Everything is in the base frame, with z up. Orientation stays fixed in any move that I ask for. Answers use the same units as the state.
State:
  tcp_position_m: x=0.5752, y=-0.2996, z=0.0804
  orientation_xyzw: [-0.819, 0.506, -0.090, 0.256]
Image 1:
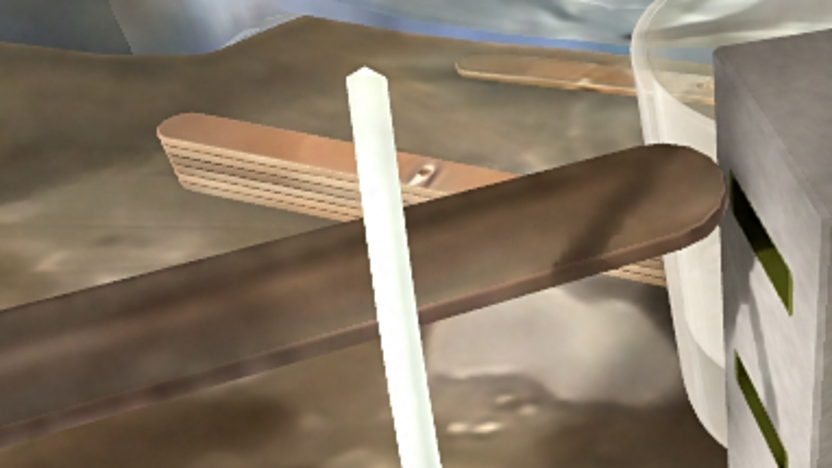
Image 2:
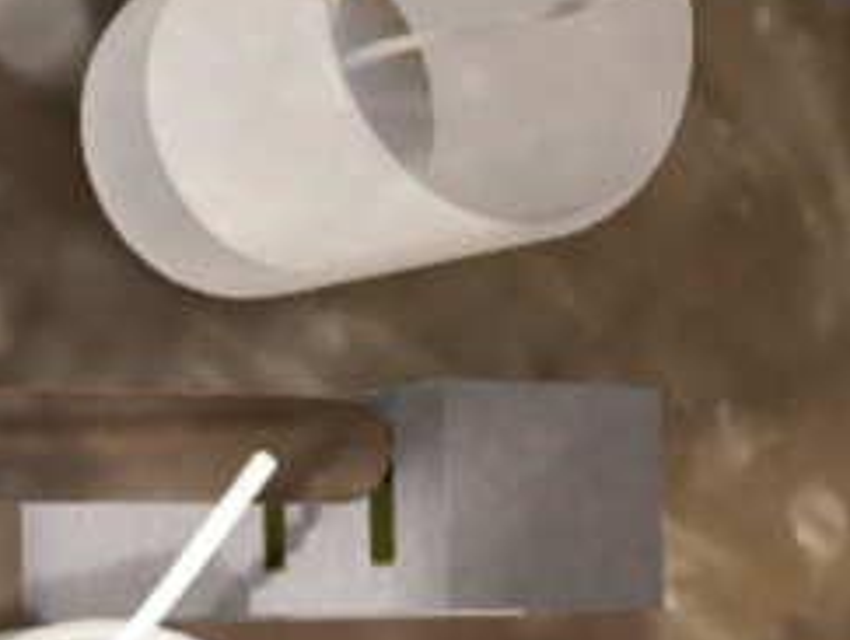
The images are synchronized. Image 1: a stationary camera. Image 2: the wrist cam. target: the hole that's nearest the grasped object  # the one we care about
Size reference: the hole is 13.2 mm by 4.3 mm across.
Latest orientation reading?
[-0.819, 0.506, -0.090, 0.256]
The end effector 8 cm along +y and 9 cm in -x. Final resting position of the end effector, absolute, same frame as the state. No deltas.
x=0.4852, y=-0.2196, z=0.0804
